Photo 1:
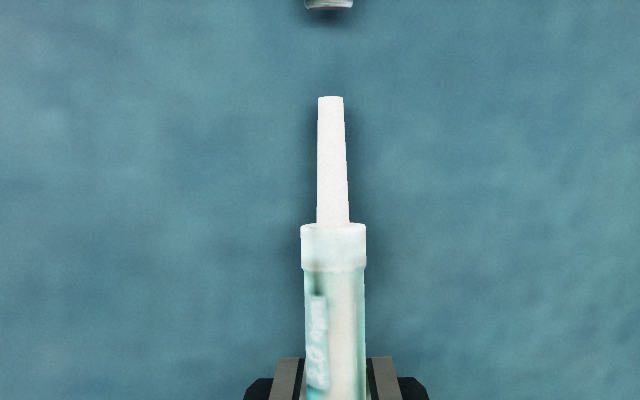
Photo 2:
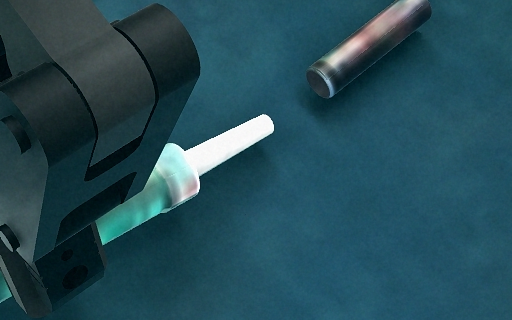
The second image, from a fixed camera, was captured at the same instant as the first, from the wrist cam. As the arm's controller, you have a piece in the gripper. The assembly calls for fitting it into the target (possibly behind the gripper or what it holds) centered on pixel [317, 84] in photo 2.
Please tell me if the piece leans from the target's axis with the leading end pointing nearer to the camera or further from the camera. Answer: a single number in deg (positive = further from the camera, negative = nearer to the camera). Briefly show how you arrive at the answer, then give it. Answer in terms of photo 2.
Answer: If it were straight, the piece would be seen about 68° from end-on
It's seen about 57° from end-on
Its rear end leans 68 - 57 = 11° nearer to the camera, so its leading end points further from the camera
Answer: +11
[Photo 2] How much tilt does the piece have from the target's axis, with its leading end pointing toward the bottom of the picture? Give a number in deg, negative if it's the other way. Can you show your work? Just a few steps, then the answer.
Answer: Leading end at [267, 123]
30 mm back along its center line: [184, 168]
If it were straight, that would be at [186, 186]
The difference has a component of 15.9 px toward the top of the picture
At about 3.7 px/mm, that's 15.9 / 3.7 = 4.3 mm
Its rear end leans asin(4.3 / 30) = 8° that way, so its leading end points toward the bottom of the picture
Answer: +8
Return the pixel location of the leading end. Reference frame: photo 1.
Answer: [330, 98]
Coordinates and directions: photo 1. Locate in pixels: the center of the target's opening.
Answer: [328, 8]
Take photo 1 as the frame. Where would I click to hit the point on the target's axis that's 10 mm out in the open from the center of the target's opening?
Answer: [329, 53]
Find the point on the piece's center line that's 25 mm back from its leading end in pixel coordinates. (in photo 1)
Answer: [332, 201]
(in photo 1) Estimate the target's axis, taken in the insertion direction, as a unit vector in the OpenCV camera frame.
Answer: [-0.02, -0.96, -0.29]
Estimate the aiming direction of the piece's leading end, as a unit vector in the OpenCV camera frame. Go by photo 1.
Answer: [-0.02, -1.00, -0.05]
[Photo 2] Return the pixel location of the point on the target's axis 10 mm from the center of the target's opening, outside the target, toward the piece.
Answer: [293, 103]
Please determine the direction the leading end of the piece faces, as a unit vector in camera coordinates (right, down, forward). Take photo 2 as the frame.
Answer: [0.75, -0.42, 0.52]
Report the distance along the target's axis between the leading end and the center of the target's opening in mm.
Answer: 20.4 mm
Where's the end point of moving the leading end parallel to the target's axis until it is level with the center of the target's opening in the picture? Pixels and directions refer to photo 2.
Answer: [318, 84]
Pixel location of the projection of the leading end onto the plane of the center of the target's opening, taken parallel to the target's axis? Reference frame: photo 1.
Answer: [329, 8]
